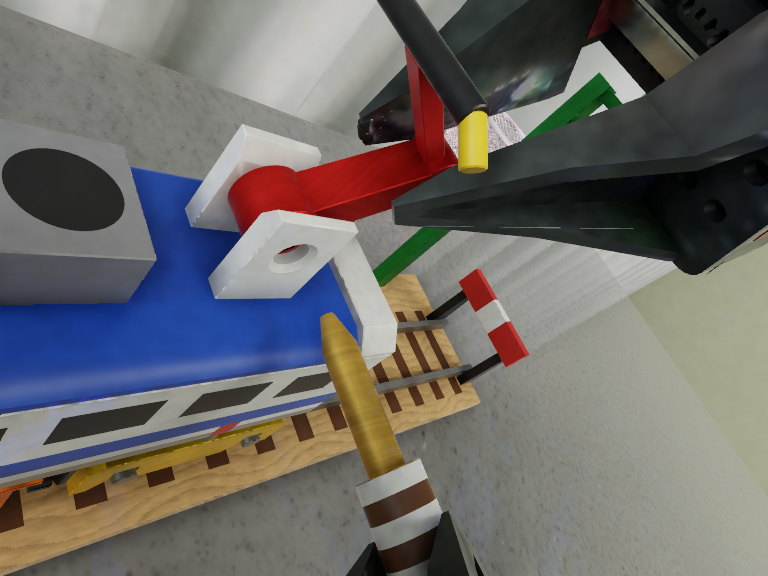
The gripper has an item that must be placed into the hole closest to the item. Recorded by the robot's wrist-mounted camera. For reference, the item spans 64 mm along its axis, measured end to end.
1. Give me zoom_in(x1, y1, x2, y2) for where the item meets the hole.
zoom_in(180, 170, 480, 470)
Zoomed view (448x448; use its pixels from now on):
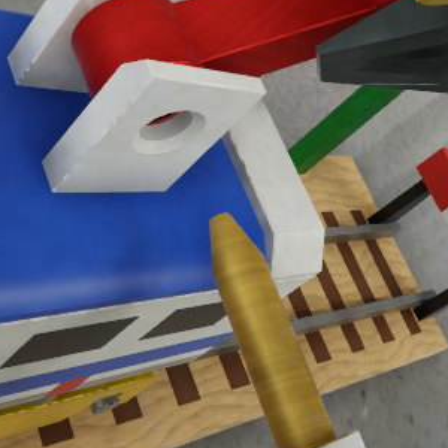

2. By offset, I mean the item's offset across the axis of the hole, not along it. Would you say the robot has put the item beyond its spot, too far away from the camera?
Yes

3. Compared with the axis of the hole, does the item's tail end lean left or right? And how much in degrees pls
Left, 0.7°

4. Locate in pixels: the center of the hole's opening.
[169, 131]

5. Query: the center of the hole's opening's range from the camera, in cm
11.0 cm

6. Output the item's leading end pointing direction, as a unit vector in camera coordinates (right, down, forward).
[-0.38, -0.86, 0.34]

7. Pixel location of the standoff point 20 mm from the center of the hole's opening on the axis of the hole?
[215, 249]

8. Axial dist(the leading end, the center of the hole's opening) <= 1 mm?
No

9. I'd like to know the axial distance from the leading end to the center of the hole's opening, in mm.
14.4 mm

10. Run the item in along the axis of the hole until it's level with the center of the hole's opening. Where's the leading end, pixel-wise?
[187, 138]

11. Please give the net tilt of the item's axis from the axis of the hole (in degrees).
0.7°
